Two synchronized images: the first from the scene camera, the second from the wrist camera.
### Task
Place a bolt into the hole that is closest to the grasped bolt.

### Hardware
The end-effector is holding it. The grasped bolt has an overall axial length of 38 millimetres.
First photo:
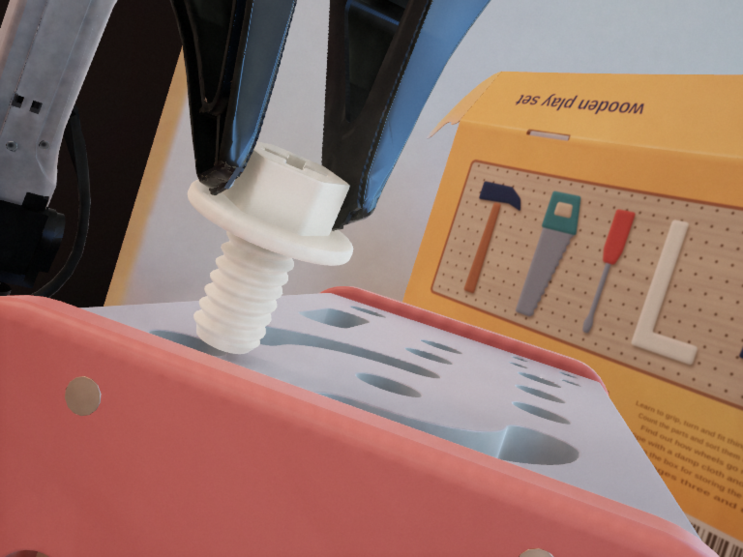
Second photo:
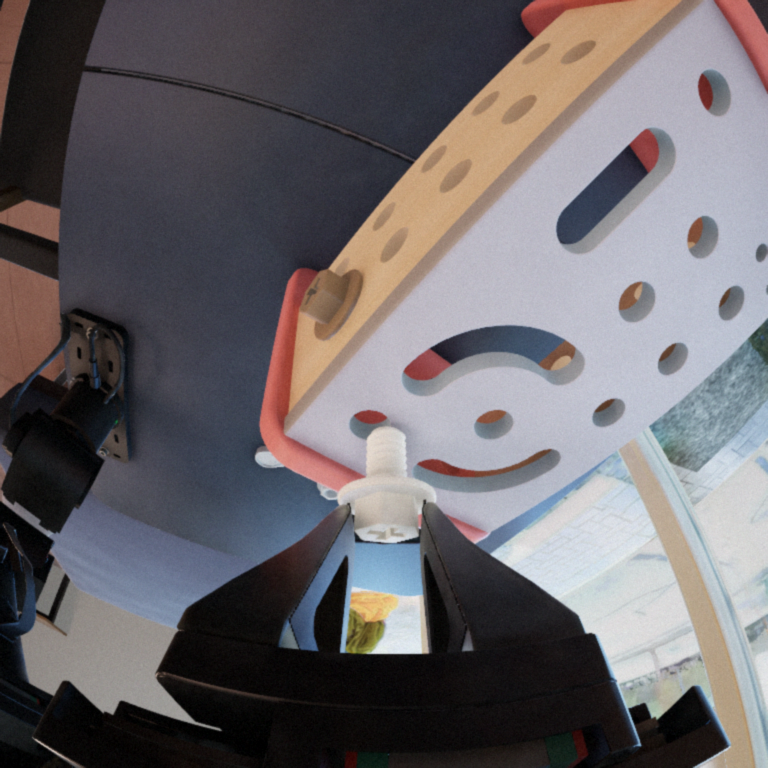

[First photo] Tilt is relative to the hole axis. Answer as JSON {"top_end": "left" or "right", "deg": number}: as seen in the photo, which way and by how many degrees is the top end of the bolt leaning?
{"top_end": "right", "deg": 4}
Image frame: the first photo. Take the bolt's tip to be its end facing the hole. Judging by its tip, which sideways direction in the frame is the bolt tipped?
Left
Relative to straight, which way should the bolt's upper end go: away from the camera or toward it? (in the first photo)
Its upper end should go away from the camera.
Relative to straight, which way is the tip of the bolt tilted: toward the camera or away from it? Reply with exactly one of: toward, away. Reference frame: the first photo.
away
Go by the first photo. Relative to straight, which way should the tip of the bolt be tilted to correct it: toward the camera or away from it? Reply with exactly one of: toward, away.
toward
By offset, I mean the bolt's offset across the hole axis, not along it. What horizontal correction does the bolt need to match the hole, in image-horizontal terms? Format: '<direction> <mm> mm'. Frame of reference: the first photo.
left 6.7 mm
